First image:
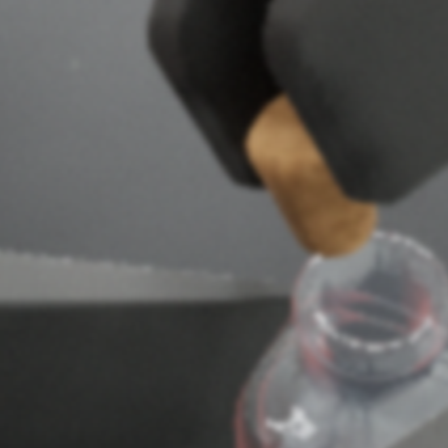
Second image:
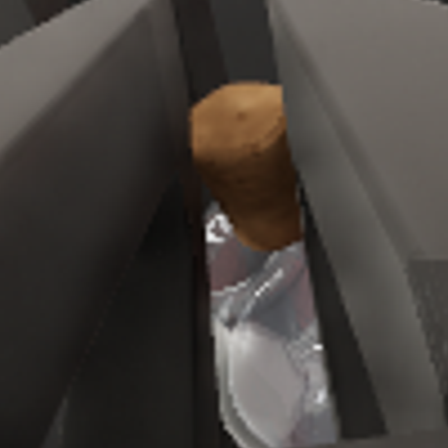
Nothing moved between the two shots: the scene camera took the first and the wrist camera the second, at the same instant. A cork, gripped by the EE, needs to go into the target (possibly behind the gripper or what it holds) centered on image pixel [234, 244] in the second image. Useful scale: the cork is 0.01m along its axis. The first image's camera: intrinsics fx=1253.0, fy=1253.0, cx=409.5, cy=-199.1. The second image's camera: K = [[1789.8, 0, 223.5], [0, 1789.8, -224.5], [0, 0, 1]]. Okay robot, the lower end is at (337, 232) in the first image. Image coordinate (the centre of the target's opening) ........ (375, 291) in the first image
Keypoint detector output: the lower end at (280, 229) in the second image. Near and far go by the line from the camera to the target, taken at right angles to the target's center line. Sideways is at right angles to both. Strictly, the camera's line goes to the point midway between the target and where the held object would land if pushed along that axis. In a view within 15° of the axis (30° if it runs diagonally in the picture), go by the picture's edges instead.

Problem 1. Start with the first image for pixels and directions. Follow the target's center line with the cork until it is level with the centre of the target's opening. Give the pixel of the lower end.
(337, 244)
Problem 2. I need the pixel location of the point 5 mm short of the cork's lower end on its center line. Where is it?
(322, 176)
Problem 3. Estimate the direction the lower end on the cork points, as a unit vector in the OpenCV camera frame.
[0.16, 0.87, 0.46]
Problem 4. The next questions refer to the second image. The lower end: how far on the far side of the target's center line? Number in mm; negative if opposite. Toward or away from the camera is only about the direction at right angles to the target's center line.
-3
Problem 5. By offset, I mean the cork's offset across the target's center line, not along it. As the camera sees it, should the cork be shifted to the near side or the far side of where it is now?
the far side
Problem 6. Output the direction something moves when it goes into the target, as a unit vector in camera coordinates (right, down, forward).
[0.51, 0.73, 0.46]
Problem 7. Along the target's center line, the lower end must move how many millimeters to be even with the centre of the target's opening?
1 mm
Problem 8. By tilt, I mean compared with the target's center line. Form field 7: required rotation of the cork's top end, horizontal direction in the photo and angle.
Left, 13°
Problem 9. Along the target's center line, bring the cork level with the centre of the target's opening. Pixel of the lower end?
(288, 240)
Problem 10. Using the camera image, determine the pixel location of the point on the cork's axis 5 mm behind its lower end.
(257, 173)
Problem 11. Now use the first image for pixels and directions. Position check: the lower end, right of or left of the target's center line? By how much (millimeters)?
Left, 3 mm
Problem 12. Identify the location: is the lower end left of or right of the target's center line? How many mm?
Left, 3 mm
